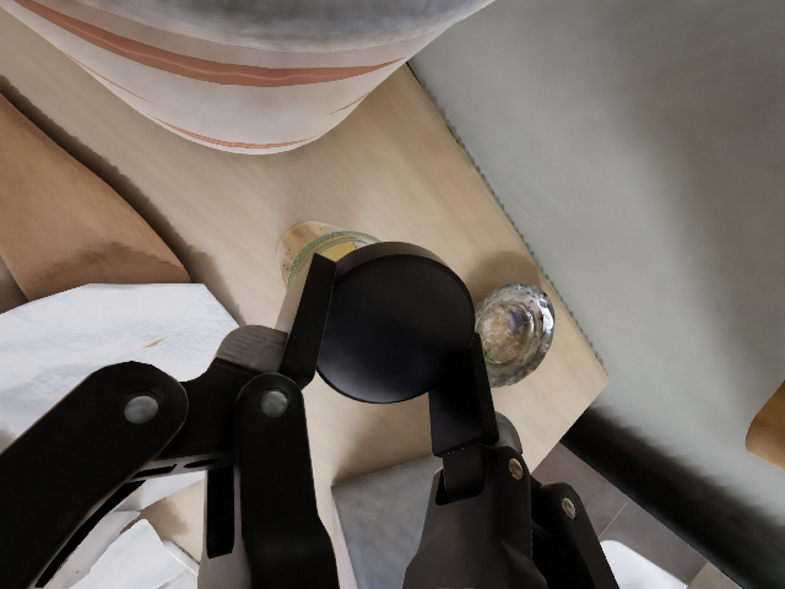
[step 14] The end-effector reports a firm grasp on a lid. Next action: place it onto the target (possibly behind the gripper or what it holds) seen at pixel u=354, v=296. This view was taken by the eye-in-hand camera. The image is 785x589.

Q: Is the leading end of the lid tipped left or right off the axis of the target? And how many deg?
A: right, 8.8°

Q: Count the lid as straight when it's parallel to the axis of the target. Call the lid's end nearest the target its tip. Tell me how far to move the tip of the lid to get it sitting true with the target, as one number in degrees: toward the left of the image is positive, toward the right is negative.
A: 8.8°

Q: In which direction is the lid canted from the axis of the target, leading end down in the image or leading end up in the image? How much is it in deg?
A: up, 8.6°

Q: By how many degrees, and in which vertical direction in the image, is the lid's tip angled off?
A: 8.6° up

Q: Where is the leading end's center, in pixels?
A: (387, 317)

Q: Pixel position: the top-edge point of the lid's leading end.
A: (390, 241)

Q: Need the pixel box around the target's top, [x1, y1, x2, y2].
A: [293, 237, 408, 350]

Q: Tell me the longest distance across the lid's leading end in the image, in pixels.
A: 158 px

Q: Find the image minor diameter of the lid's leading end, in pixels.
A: 136 px

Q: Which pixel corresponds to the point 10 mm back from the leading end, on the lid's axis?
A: (394, 333)

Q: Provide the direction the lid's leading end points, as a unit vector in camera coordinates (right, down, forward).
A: [-0.22, -0.41, 0.89]

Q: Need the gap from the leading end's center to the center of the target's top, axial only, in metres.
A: 0.025 m

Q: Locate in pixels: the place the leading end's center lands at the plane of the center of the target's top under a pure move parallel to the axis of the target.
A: (364, 297)

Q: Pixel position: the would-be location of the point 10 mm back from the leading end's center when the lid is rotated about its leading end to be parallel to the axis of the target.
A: (399, 328)
